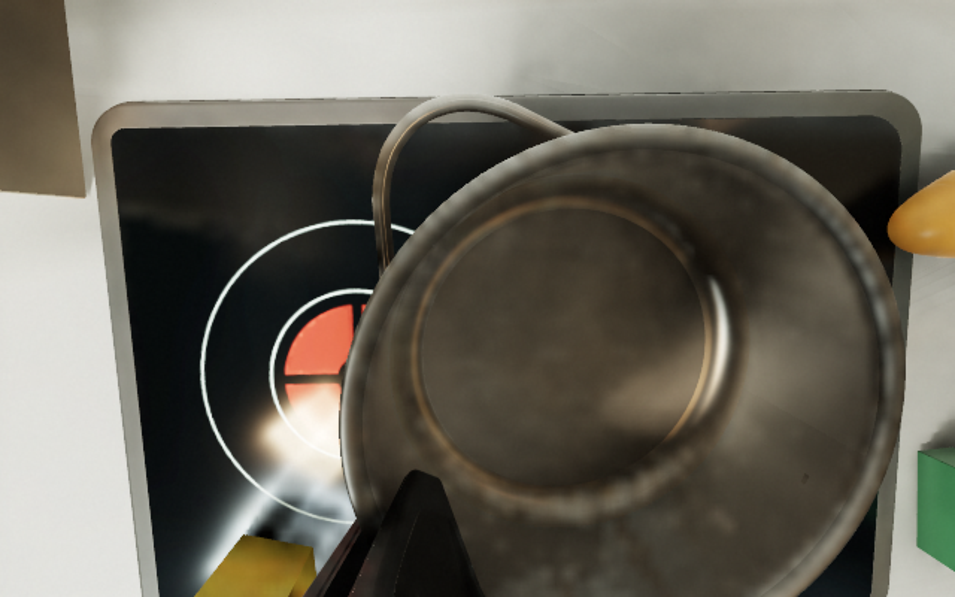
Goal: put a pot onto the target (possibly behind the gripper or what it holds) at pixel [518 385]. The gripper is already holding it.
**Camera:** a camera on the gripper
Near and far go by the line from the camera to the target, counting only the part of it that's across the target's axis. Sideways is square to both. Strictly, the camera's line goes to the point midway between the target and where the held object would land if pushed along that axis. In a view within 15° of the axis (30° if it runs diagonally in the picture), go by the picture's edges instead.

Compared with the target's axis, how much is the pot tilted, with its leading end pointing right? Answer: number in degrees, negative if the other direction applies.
-1
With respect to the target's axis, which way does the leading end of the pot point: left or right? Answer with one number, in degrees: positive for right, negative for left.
-1
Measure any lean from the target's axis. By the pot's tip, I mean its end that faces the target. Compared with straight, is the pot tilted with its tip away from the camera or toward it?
It's tilted with its tip toward the camera.
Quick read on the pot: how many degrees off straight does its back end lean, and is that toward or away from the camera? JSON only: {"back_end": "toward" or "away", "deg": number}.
{"back_end": "away", "deg": 6}
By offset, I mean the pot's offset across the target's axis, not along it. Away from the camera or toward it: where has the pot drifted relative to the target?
Toward it
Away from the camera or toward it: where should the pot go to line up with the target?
Away from it
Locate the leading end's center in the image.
(566, 354)
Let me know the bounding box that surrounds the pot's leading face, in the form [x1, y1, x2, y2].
[405, 190, 719, 499]
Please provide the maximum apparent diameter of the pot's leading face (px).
321 px
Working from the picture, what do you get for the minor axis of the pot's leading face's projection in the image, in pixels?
300 px
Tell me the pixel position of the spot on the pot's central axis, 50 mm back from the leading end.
(630, 423)
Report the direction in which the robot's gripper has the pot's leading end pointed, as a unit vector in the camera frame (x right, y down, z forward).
[-0.09, -0.18, 0.98]
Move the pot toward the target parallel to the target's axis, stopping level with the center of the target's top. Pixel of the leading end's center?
(558, 345)
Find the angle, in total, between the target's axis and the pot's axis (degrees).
6 degrees
